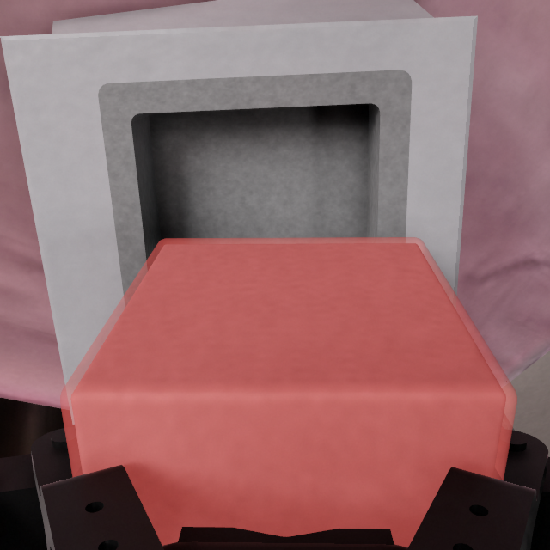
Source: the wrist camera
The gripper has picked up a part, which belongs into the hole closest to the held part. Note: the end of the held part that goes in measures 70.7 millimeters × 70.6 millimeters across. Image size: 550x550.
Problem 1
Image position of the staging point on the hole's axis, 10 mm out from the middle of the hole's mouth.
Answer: [258, 239]
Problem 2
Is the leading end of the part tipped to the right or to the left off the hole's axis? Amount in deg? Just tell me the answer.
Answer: right, 1°
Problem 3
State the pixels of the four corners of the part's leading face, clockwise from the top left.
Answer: [156, 235], [423, 235], [402, 451], [176, 449]
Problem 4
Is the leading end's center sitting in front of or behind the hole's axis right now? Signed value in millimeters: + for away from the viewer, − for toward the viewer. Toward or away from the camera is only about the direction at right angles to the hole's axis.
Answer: 28.7
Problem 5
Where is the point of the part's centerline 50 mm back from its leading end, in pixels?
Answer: [288, 477]
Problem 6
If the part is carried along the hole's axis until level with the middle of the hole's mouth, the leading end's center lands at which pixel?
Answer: [288, 316]
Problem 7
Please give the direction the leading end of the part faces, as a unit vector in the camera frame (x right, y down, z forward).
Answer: [0.03, -0.39, 0.92]
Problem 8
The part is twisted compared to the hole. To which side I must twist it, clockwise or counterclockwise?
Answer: Counterclockwise
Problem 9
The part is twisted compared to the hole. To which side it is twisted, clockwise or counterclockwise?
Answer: Clockwise
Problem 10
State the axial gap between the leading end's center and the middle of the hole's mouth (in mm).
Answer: 24.3 mm
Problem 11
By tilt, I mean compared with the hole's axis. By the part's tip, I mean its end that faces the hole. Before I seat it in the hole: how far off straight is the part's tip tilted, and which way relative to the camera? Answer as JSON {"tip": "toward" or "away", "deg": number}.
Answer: {"tip": "toward", "deg": 3}
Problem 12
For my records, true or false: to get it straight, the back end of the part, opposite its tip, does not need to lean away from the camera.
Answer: True
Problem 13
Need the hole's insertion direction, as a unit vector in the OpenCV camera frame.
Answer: [0.01, -0.34, 0.94]
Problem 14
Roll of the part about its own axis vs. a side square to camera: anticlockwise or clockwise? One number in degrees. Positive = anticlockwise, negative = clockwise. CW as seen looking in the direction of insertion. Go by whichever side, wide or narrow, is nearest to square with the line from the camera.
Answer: 0
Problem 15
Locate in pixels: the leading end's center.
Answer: [288, 351]
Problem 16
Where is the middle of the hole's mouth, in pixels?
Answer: [259, 230]
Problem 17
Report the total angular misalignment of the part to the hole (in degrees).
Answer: 3°
